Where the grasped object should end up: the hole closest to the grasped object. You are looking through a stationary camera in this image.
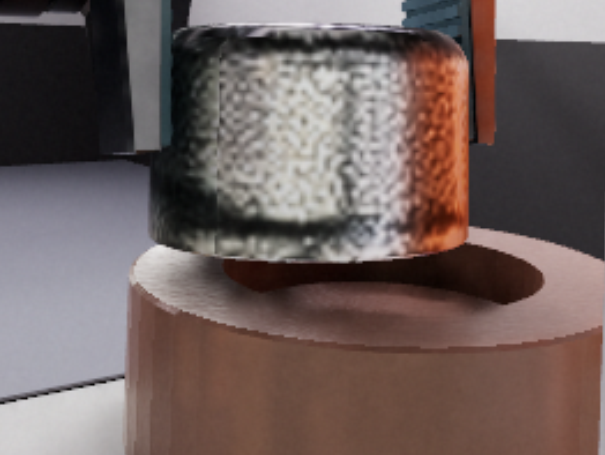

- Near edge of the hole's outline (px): [388, 313]
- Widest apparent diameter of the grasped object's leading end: 319 px
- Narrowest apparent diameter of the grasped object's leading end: 50 px
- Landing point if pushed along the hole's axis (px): [307, 265]
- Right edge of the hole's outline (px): [541, 272]
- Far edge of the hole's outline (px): [378, 232]

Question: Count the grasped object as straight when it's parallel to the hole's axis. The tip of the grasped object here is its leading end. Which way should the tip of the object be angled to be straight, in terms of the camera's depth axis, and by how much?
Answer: Away from the camera, 3.3°
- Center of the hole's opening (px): [382, 266]
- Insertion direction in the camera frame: [-0.04, 1.00, -0.01]
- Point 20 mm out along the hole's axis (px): [385, 167]
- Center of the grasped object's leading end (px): [308, 234]
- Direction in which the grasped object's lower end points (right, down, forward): [-0.01, 1.00, -0.07]
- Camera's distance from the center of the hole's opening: 19.5 cm

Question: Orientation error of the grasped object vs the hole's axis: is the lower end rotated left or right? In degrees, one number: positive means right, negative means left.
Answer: 1.3

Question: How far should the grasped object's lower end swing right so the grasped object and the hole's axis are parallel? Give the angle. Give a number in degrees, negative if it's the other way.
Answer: -1.3
